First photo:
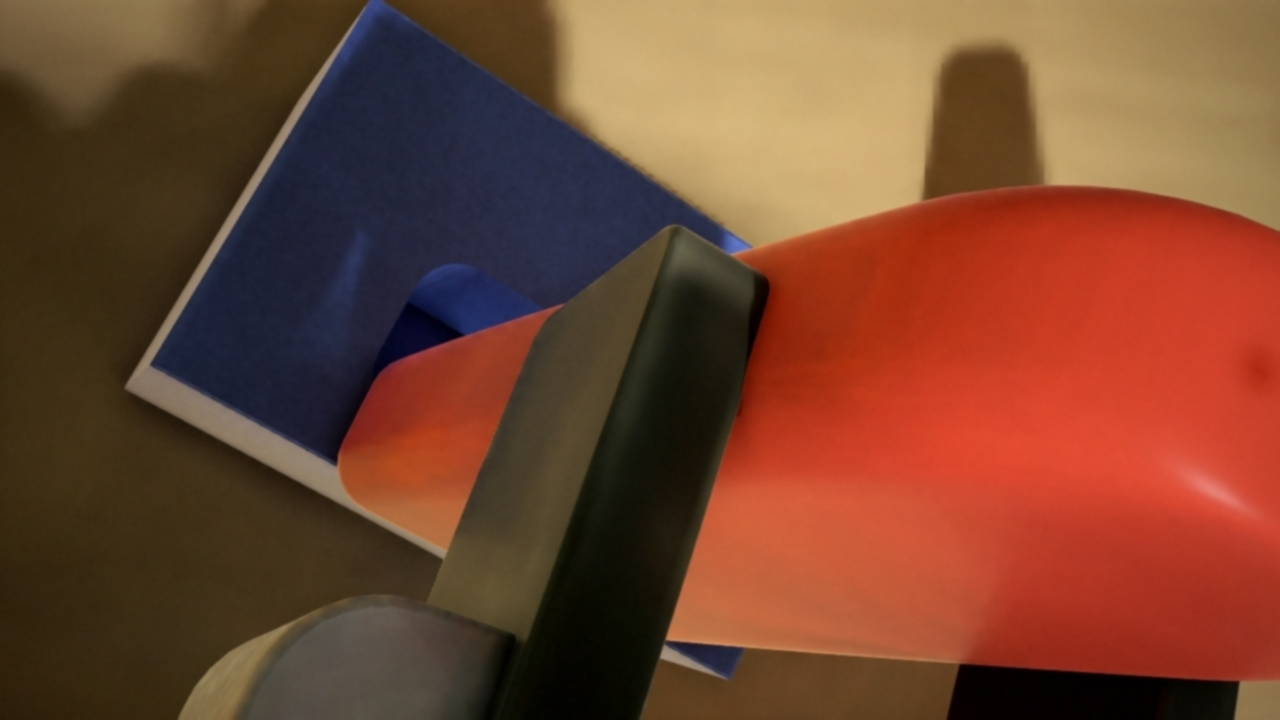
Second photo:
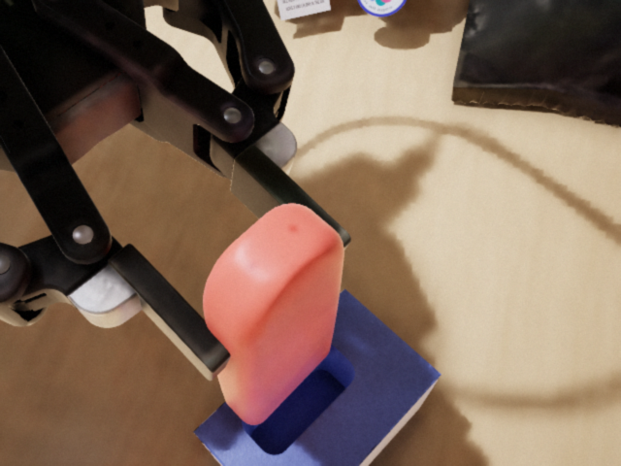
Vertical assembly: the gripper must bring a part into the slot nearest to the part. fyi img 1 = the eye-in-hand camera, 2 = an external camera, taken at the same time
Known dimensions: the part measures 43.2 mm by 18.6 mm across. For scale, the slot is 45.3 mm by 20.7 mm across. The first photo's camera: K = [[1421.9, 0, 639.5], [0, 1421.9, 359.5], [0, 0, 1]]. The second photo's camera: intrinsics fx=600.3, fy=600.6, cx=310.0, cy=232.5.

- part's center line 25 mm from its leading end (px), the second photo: [278, 352]
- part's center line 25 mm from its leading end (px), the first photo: [608, 490]
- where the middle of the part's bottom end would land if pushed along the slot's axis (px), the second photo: [278, 372]
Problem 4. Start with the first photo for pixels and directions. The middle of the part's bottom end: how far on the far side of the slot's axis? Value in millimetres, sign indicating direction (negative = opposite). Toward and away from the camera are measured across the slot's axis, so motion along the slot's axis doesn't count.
-6.0
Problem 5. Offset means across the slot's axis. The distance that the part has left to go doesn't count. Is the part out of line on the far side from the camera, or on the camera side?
On the camera side, 6.0 mm.
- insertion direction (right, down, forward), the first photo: [-0.39, 0.07, 0.92]
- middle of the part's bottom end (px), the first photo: [520, 499]
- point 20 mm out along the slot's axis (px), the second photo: [298, 380]
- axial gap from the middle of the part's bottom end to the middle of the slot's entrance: 3.3 mm
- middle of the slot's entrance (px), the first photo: [559, 415]
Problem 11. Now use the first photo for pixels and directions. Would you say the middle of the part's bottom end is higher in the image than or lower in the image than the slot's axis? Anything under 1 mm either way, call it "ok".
lower
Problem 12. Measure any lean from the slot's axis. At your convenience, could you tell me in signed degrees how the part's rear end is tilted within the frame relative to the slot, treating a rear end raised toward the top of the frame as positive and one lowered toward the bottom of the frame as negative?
+3°
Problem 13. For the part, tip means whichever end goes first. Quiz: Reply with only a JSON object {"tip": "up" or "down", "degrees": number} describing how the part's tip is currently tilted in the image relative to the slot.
{"tip": "down", "degrees": 3}
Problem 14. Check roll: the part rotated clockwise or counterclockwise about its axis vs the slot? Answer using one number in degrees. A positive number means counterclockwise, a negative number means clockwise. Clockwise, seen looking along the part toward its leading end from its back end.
1
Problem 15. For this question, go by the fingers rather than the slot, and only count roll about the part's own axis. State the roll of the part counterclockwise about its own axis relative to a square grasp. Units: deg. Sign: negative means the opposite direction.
0
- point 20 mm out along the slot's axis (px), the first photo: [621, 410]
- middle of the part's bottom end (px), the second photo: [278, 370]
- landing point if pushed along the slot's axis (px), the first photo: [511, 498]
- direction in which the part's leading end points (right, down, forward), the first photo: [-0.43, 0.12, 0.89]
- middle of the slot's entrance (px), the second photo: [299, 395]
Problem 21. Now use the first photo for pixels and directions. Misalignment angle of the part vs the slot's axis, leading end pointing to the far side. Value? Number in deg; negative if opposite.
-3
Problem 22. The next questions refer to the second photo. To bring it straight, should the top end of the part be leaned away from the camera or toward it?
Lean it 4 degrees away from the camera.
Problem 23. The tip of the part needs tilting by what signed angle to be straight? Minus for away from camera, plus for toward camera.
+4°
